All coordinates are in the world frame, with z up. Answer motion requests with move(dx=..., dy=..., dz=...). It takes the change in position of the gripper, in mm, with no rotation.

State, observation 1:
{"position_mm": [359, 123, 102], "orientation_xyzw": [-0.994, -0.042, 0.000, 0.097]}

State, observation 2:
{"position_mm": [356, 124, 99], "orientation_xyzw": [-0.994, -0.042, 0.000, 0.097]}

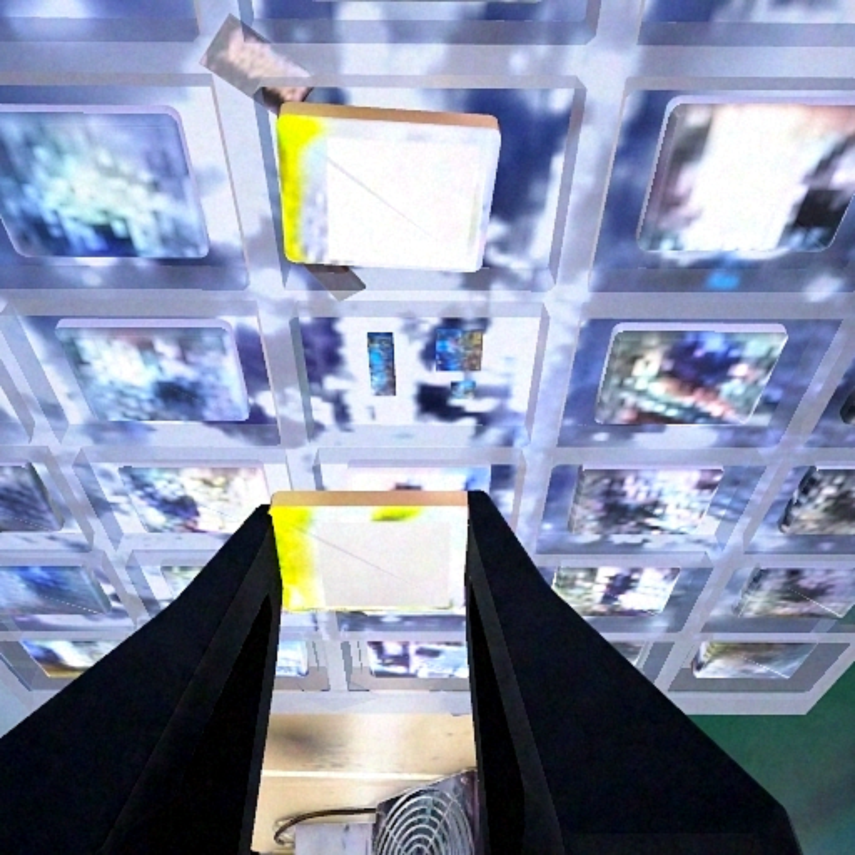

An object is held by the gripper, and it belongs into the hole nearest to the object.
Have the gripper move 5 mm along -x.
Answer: move(dx=-5, dy=0, dz=0)
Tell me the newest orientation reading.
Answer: [-0.994, -0.042, 0.000, 0.097]
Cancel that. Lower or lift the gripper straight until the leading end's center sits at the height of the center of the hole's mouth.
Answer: move(dx=0, dy=0, dz=-33)
